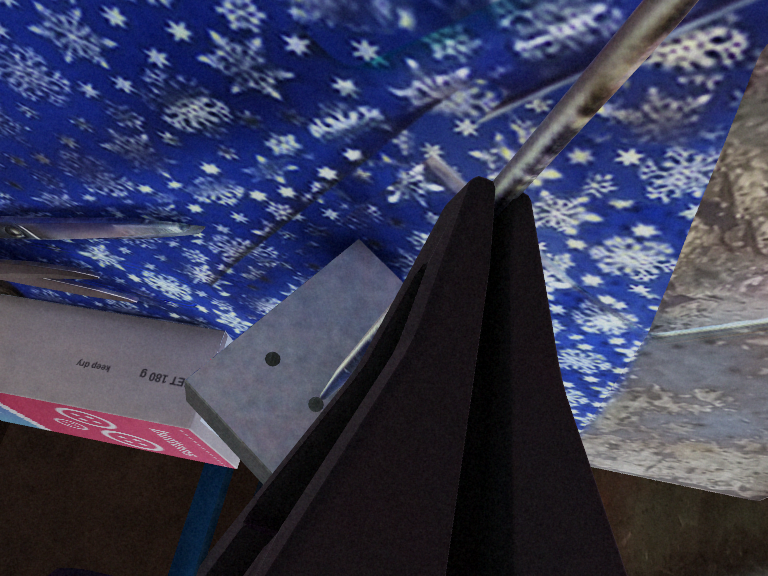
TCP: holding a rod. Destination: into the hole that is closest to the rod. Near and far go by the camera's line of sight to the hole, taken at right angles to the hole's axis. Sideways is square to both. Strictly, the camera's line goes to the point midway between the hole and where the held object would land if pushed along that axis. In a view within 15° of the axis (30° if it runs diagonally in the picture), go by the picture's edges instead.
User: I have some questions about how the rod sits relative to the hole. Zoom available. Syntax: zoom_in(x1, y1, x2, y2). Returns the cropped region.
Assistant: zoom_in(270, 340, 370, 440)
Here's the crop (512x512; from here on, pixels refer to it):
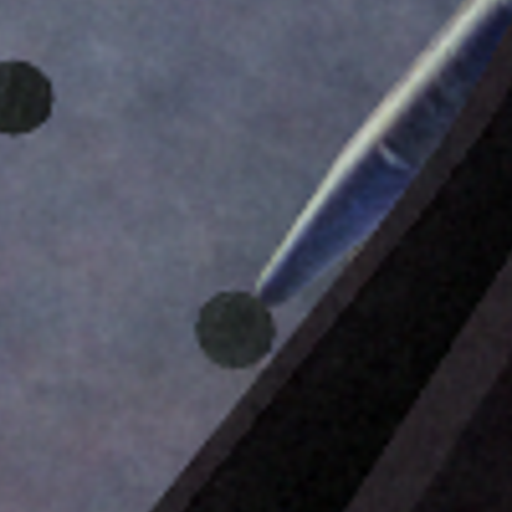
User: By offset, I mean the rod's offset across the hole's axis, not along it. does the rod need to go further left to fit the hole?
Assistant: yes
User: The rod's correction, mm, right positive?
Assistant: -1 mm
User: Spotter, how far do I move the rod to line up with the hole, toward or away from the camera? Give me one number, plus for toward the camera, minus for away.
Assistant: +2 mm
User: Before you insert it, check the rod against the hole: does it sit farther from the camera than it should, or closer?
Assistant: Farther
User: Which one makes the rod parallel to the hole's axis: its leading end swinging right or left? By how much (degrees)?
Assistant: right, 3°
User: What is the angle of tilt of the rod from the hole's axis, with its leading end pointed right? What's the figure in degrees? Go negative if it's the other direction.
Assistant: -3
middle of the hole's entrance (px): [235, 329]
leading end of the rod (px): [269, 295]
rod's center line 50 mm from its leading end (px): [468, 69]
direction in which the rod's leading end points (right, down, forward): [-0.29, 0.38, 0.88]
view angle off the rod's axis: 18°
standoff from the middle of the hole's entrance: 2 mm
